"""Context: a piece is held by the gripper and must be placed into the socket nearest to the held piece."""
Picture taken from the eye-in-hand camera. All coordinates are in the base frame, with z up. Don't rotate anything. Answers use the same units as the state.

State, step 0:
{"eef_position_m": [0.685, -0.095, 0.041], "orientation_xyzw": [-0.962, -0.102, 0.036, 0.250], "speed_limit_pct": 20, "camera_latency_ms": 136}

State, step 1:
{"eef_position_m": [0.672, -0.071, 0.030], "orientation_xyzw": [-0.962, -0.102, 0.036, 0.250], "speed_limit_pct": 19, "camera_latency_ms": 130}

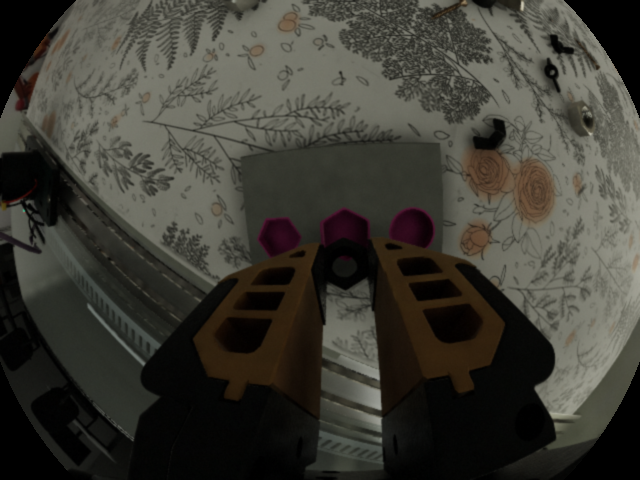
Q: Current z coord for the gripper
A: 0.030 m

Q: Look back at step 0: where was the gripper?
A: [0.685, -0.095, 0.041]
